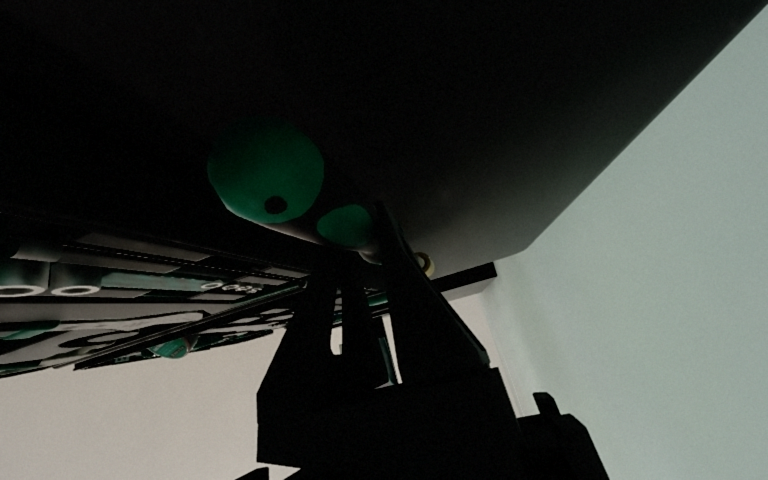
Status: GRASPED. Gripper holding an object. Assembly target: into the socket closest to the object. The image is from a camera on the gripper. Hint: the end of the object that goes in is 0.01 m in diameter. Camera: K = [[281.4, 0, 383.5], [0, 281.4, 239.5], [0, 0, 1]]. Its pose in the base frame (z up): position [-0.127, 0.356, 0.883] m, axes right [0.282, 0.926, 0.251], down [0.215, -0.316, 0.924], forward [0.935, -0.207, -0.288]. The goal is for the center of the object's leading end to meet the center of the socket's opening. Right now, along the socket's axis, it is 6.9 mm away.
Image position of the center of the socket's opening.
(419, 263)

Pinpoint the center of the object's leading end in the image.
(419, 263)

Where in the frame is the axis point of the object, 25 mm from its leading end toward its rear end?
(412, 259)

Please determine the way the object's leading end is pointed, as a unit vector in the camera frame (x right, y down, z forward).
[0.32, 0.20, 0.93]

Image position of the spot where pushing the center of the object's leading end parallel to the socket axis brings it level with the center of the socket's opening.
(420, 264)

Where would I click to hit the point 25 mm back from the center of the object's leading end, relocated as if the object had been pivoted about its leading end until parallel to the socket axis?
(414, 259)

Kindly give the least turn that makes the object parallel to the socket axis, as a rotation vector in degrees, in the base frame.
[0, 0, -2]

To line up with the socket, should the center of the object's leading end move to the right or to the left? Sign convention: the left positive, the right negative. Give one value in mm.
1

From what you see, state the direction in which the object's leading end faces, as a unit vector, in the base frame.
[1.00, 0.04, 0.00]

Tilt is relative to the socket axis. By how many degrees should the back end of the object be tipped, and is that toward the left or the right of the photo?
2.1°, toward the right.

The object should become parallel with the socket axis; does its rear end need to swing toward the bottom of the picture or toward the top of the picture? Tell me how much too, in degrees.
0.9° up

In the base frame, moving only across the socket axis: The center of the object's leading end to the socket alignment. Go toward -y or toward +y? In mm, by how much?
1 mm -y

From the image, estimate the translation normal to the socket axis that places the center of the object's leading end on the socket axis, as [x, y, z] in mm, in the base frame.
[0.0, -0.8, -1.4]

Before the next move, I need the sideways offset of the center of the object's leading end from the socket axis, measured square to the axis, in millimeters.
2
